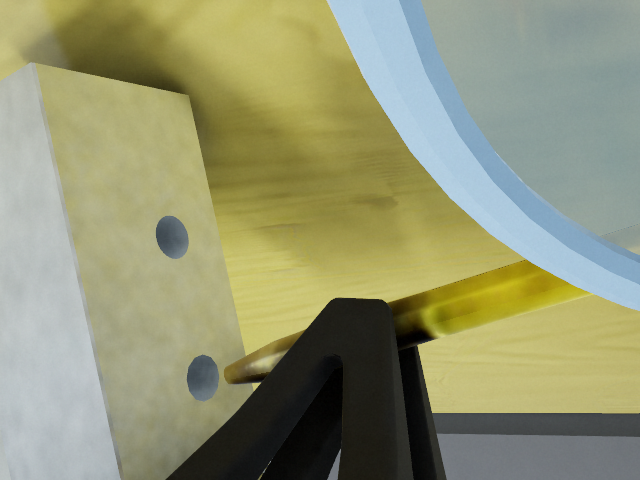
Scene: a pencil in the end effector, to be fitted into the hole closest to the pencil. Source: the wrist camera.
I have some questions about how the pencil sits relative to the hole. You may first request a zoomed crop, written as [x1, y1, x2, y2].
[130, 280, 310, 460]
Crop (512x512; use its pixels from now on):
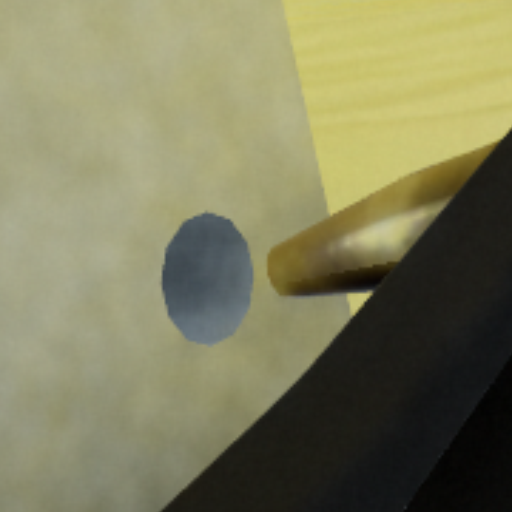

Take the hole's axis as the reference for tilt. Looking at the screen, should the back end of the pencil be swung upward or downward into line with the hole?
downward

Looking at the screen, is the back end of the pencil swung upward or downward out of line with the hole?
upward

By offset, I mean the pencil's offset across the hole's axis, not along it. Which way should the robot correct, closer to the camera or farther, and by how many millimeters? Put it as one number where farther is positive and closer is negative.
+3.9 mm

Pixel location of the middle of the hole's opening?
(209, 278)

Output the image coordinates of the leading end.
(284, 271)

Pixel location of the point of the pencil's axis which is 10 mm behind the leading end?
(375, 243)

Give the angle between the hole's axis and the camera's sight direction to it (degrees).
47°

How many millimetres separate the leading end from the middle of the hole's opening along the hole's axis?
12.7 mm

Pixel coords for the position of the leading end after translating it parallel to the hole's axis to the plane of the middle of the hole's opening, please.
(180, 281)

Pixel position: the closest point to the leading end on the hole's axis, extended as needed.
(311, 267)
